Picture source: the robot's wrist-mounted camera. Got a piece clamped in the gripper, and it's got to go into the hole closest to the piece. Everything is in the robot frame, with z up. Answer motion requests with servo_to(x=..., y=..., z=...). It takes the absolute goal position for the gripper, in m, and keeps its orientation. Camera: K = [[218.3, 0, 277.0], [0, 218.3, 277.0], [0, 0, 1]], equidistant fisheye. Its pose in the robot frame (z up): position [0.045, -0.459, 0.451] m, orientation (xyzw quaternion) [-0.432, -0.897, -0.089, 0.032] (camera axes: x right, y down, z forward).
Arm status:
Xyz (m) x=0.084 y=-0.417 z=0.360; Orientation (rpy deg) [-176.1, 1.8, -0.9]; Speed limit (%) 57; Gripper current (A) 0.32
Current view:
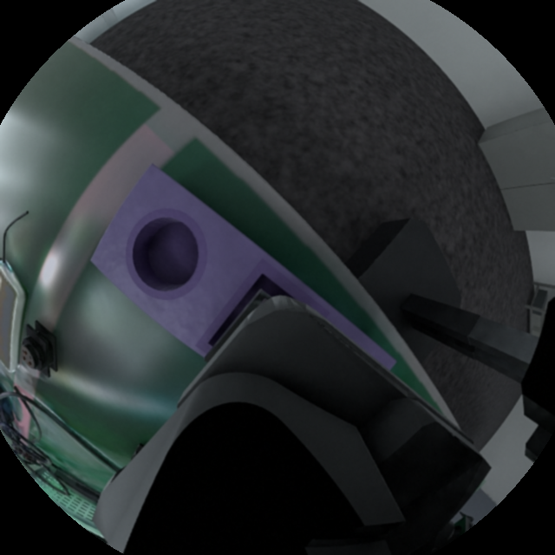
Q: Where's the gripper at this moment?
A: x=0.084 y=-0.417 z=0.360
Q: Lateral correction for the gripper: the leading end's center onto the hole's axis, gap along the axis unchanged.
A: servo_to(x=0.079, y=-0.418, z=0.360)
